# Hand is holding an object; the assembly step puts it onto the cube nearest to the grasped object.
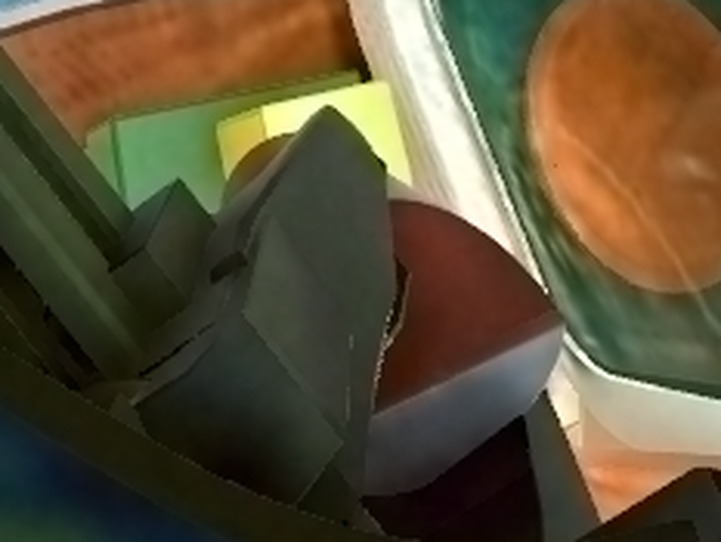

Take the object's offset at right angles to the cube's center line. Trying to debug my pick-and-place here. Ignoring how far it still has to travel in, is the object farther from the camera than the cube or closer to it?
Closer
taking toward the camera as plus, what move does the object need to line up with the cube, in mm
-16.3 mm
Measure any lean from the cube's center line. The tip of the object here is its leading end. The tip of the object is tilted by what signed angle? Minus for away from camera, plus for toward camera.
-13.4°
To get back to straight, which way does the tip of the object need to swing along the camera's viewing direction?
Toward the camera
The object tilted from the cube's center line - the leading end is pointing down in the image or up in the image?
Up
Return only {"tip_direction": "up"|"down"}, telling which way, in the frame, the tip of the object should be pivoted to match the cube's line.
{"tip_direction": "down"}
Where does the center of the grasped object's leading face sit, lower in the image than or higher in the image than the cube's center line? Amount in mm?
Lower, 6.5 mm
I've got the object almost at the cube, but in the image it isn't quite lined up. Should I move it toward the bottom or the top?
top
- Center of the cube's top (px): (344, 168)
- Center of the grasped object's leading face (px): (296, 212)
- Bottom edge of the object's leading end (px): (302, 295)
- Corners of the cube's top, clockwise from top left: (259, 105), (389, 76), (427, 229), (293, 271)
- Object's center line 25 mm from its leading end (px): (325, 246)
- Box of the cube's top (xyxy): [259, 76, 427, 271]
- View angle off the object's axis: 14.6°
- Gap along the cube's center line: 13.2 mm
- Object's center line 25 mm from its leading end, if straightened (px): (358, 207)
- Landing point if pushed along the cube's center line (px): (269, 214)
